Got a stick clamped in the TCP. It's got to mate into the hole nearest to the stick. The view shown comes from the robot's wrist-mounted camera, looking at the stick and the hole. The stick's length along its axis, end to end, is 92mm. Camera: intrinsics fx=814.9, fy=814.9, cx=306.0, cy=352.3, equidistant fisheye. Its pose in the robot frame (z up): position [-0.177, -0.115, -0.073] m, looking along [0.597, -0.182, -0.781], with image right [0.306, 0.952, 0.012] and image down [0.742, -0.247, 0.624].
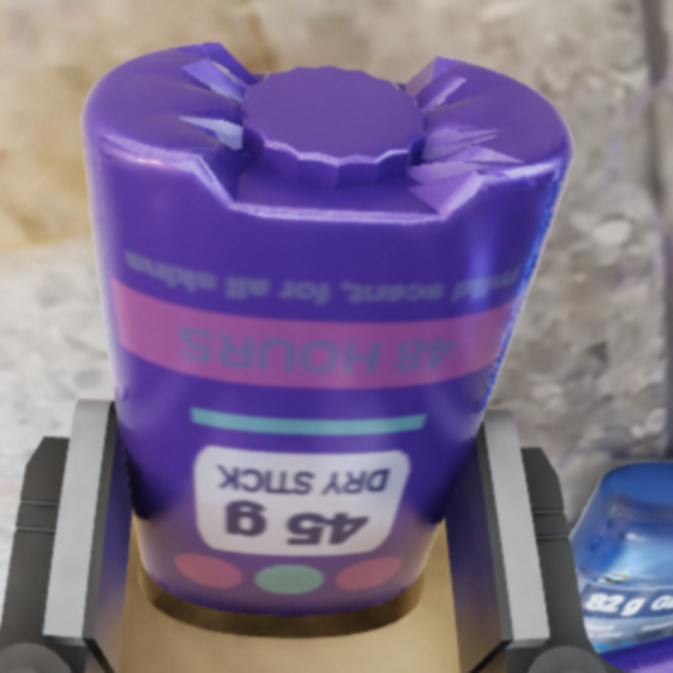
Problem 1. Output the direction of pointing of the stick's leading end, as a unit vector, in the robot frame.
[0.91, -0.37, -0.16]
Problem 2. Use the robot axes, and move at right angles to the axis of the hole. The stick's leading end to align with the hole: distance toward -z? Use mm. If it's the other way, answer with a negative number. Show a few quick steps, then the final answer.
Move to the right ≈ 0.4 mm, along [0.39, 0.92, 0.09]
Move away from the viewer ≈ -2.4 mm, along [0.04, 0.08, -1.00]
z: 0.4 × 0.09 + -2.4 × -1.0 = 2.4 mm
Answer: -2.4
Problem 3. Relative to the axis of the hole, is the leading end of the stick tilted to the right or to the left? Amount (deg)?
0°
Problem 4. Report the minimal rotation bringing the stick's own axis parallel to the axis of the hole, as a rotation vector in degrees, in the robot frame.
[-4, -9, -1]
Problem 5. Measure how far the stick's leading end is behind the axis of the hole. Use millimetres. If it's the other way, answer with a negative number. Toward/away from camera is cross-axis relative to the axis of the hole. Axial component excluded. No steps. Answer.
2.4
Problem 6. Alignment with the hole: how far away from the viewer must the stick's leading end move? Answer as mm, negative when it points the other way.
-2.4
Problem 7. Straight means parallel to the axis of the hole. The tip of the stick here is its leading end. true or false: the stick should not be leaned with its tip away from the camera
true
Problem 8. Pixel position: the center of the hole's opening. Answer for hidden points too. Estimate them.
[282, 571]
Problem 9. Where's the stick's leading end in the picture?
[283, 547]
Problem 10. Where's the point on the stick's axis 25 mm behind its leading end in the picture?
[292, 472]
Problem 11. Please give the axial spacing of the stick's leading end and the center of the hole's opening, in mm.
4.5
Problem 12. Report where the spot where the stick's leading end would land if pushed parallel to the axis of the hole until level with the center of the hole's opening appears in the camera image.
[281, 561]
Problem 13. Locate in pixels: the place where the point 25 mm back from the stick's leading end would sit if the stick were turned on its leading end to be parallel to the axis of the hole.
[294, 453]
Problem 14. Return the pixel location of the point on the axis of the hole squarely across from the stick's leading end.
[284, 557]
